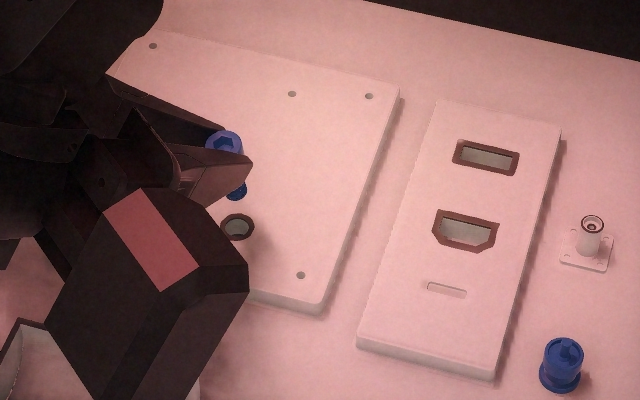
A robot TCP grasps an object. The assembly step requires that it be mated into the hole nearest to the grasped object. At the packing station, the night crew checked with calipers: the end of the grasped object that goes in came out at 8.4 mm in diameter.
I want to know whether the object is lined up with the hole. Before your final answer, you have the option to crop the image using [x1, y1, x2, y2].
[180, 140, 280, 240]
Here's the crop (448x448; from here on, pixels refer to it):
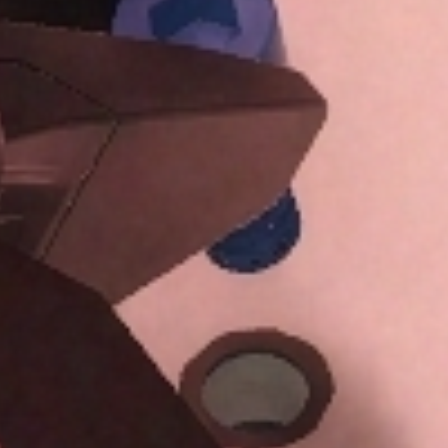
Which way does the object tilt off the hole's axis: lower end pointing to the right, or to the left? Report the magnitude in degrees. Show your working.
Lower end at (251, 231)
20 mm back along its center line: (210, 84)
If it were straight, that would be at (244, 71)
The difference has a component of 34.3 px to the left
At about 12.87 px/mm, that's 34.3 / 12.87 = 2.7 mm
Its upper end leans asin(2.7 / 20) = 8° that way, so its lower end points to the right
=> right, 8 degrees
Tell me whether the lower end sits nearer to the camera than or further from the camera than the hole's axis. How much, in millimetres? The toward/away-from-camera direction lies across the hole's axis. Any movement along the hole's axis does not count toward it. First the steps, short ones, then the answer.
Lower end at (251, 231), hole at (255, 389)
Gap along the axis ≈ 19.9 mm
Pushed straight in, it lands at (258, 383)
Its miss has a component of 6.2 px further from the camera
Scale that way ≈ 9.69 px/mm
Offset = 6.2 / 9.69 = 0.6 mm
=> further, 0.6 mm
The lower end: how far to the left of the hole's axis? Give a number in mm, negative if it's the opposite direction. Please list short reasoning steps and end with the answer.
Lower end at (251, 231), hole at (255, 389)
Gap along the axis ≈ 19.9 mm
Pushed straight in, it lands at (258, 383)
Its miss has a component of 3.5 px to the right
Scale that way ≈ 12.21 px/mm
Offset = 3.5 / 12.21 = 0.3 mm
=> -0.3
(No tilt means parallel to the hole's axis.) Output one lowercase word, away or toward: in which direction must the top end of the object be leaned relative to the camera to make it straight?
away
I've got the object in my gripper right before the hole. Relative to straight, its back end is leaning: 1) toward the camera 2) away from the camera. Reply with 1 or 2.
1
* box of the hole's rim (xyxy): [201, 346, 308, 432]
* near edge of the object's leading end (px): (253, 274)
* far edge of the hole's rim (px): (253, 346)
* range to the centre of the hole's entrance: 60.9 cm
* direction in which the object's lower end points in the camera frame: [0.12, 0.57, 0.81]
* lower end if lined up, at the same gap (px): (248, 238)
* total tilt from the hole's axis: 8 degrees
